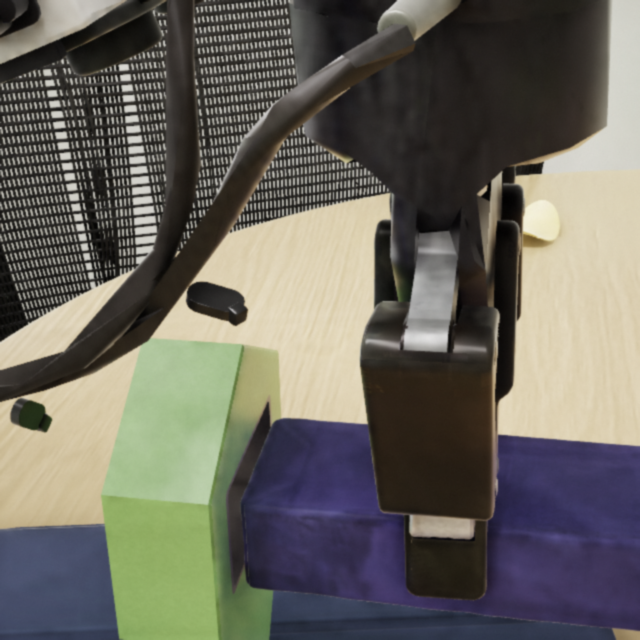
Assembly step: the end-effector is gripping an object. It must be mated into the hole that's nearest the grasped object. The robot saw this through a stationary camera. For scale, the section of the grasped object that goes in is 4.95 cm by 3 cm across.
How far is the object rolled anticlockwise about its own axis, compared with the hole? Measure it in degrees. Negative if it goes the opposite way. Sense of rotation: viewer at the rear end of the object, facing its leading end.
0

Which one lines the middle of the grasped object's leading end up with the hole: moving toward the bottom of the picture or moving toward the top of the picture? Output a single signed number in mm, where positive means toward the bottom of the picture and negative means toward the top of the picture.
-3

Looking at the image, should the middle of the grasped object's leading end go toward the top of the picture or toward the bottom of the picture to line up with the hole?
Up

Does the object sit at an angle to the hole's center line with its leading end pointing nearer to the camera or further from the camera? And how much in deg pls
Further, 1°

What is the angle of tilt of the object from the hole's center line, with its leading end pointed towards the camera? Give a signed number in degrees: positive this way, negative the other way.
-1

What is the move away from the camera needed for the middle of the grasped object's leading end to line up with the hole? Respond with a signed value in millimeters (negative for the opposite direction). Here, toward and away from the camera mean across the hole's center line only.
+1
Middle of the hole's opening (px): [252, 489]
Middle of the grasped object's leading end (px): [257, 498]
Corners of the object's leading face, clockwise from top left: [272, 417], [276, 494], [241, 584], [236, 502]
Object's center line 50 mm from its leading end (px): [423, 513]
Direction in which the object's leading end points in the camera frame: [-0.98, -0.07, 0.18]
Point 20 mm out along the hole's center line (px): [317, 494]
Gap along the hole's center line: 2 mm
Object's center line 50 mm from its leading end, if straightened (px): [423, 512]
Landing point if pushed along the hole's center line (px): [250, 497]
